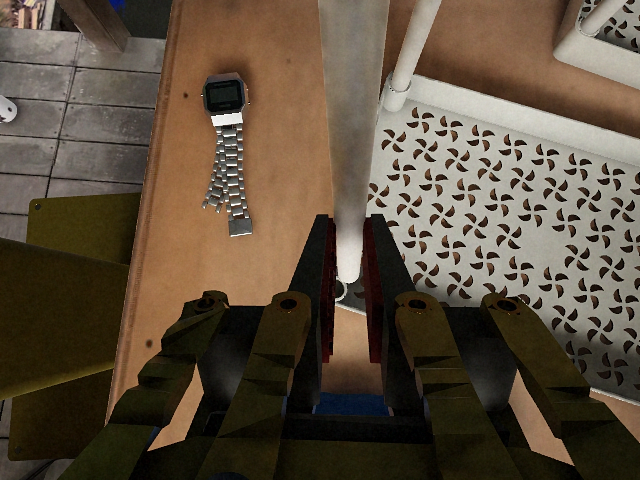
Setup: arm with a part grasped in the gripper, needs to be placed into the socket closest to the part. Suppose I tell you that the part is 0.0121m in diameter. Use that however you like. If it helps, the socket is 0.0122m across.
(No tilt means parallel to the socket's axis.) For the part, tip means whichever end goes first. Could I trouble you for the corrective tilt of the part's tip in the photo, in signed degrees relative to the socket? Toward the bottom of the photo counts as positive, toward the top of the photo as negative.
-12°

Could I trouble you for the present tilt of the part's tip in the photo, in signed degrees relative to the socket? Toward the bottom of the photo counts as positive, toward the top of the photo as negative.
+12°

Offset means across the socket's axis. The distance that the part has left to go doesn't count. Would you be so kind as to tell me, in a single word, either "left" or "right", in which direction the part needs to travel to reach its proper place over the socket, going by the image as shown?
left

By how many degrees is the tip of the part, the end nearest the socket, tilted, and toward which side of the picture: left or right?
4° to the right

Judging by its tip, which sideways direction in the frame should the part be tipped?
Left

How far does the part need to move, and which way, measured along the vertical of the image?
8 mm toward the bottom

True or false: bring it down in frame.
True
